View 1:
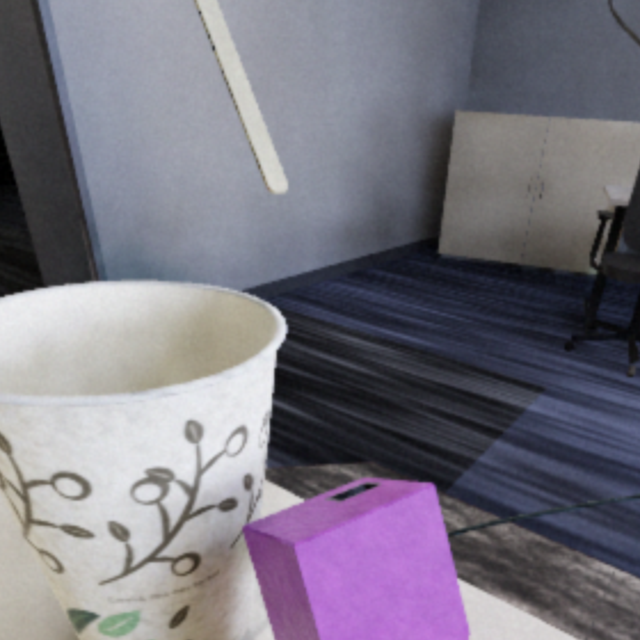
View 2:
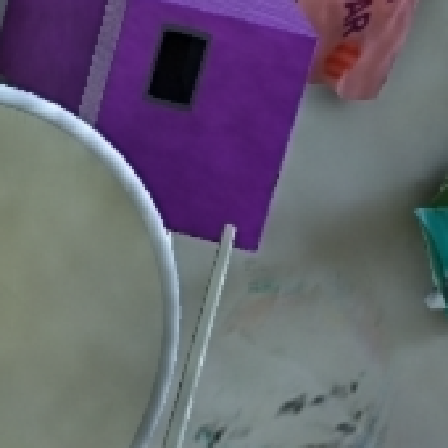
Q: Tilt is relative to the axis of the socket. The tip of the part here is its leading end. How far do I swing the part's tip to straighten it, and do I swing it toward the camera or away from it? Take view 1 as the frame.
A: 9.4°, away from the camera
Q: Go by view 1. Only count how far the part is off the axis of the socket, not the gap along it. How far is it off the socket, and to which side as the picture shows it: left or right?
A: 1.1 mm to the right
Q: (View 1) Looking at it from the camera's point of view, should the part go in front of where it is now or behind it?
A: front
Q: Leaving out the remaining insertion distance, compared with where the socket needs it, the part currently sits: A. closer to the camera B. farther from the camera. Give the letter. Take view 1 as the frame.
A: B
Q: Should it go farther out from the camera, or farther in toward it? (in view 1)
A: Farther in toward the camera, 1.2 mm.
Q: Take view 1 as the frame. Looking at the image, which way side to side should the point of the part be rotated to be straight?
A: Left
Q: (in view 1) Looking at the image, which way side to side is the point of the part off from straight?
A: Right
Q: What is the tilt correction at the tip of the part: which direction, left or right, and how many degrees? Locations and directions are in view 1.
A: Left, 6.4°
